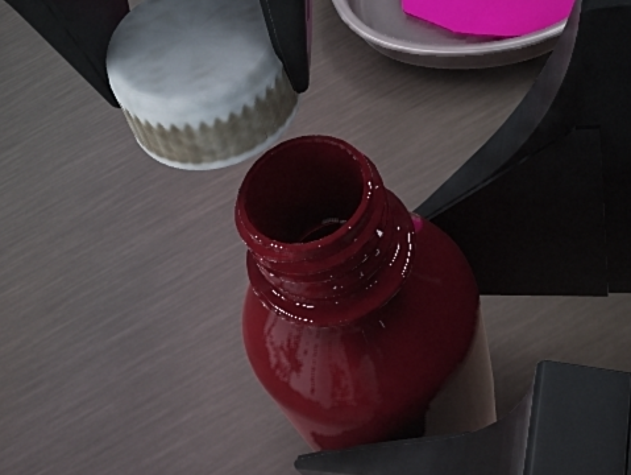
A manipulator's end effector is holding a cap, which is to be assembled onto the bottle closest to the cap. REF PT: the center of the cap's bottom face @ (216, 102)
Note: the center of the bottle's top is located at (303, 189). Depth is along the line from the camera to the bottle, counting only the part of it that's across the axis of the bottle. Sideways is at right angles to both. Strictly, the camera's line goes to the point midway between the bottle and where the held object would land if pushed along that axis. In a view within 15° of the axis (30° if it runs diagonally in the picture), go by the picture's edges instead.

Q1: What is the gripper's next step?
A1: Swing the cap's rear end 5 degrees left, pivoting on its lower end. Shift the cap 6.9 mm right and 16.5 mm to the near side. Then push it straight on.
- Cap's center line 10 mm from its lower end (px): (200, 59)
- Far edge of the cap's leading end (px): (191, 49)
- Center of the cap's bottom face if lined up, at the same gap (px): (286, 150)
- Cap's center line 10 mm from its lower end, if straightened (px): (195, 62)
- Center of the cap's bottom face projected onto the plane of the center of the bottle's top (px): (237, 142)
